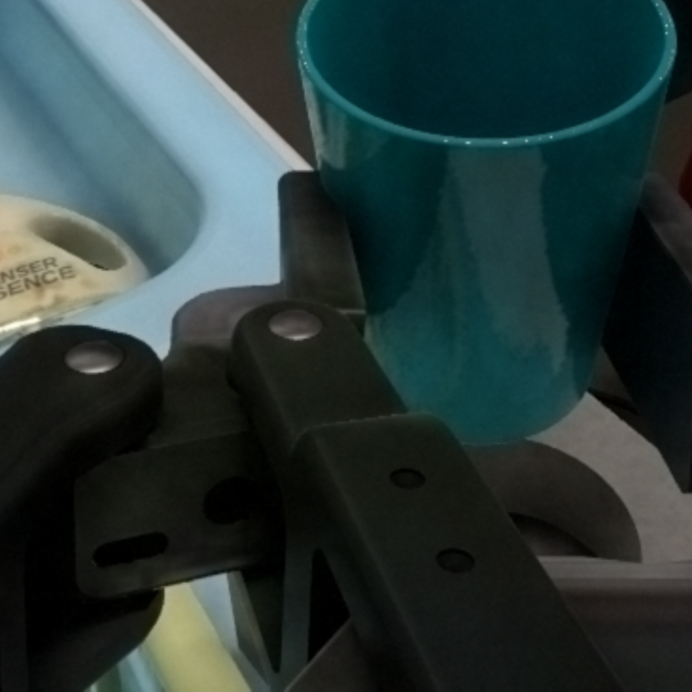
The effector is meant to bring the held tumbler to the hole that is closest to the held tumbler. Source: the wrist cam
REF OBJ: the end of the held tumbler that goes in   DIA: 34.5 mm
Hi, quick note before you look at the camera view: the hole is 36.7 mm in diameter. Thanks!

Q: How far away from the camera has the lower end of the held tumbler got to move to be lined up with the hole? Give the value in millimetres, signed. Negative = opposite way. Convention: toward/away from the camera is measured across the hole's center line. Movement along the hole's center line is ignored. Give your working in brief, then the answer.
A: Lower end at (473, 353), hole at (505, 542)
Gap along the axis ≈ 28.7 mm
Pushed straight in, it lands at (471, 487)
Its miss has a component of 51.4 px further from the camera
Scale that way ≈ 5.95 px/mm
Offset = 51.4 / 5.95 = 8.6 mm
Answer: -8.6

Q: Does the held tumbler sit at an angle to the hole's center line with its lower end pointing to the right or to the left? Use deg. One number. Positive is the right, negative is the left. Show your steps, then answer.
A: Lower end at (473, 353)
50 mm back along its center line: (481, 48)
If it were straight, that would be at (479, 48)
The difference has a component of 1.8 px to the right
At about 9.18 px/mm, that's 1.8 / 9.18 = 0.2 mm
Its top leans asin(0.2 / 50) = 0° that way
Answer: 0
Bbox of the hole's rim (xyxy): [373, 436, 641, 664]
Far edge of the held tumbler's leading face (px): (477, 271)
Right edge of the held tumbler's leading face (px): (593, 362)
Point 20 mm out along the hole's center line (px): (509, 451)
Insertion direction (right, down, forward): [0.10, 0.80, 0.60]
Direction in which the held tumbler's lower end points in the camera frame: [0.10, 0.79, 0.60]
